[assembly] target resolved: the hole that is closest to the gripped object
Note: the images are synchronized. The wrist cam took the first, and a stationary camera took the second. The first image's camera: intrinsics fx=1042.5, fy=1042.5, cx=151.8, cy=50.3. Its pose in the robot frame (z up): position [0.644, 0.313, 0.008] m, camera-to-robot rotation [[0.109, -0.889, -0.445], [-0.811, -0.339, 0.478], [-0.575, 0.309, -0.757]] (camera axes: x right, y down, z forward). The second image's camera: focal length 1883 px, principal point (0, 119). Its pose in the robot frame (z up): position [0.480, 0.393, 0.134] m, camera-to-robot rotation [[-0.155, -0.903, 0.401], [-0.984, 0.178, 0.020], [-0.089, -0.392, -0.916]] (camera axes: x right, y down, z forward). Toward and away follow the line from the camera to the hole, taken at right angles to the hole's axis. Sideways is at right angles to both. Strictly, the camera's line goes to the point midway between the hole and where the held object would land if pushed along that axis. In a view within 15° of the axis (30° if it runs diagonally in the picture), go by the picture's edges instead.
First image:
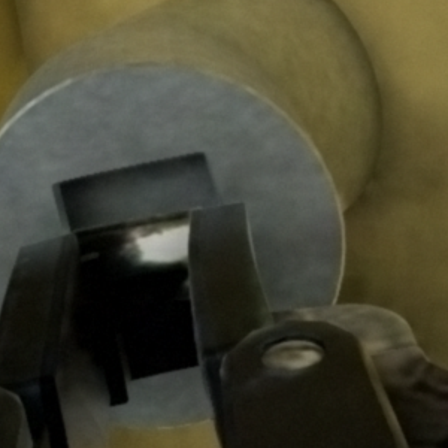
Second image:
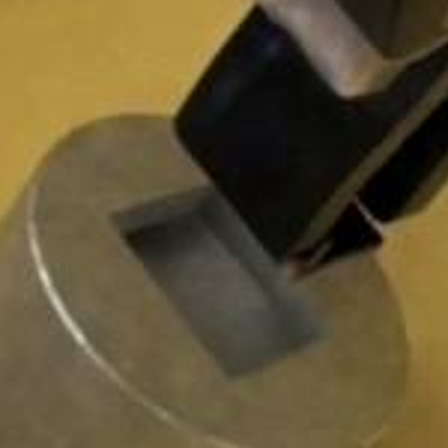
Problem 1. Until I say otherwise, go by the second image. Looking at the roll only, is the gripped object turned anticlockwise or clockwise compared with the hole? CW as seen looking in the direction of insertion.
Clockwise

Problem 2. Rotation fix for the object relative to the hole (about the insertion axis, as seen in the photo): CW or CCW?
CCW

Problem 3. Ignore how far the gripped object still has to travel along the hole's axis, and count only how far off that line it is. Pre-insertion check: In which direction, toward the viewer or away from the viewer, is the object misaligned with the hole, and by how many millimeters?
Away from the viewer, 0.7 mm

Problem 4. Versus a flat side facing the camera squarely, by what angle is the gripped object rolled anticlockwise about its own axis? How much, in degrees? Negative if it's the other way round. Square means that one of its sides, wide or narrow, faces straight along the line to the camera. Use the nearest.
-23

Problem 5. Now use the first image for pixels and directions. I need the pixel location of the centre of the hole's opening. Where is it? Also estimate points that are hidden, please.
(151, 253)

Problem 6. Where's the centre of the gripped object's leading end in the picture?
(156, 293)

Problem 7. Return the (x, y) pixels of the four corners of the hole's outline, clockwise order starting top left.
(50, 182), (211, 148), (248, 321), (93, 353)

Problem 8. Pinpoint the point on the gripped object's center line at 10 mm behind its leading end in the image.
(154, 328)

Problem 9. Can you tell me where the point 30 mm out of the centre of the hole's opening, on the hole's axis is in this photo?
(152, 355)

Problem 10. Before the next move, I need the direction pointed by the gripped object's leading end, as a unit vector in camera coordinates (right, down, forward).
[0.02, -0.18, 0.98]

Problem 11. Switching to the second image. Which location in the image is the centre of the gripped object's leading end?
(285, 202)

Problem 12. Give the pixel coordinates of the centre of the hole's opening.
(225, 274)

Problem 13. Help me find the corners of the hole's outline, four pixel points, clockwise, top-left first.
(104, 214), (223, 178), (344, 332), (228, 380)

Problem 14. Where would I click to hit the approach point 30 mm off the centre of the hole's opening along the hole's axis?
(352, 119)

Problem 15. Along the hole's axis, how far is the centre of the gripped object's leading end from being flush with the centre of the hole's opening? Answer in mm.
14.1 mm

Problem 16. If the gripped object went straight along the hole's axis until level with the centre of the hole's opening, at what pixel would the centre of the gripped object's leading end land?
(228, 271)

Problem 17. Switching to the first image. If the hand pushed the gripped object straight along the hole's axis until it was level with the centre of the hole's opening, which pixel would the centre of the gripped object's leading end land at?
(155, 251)
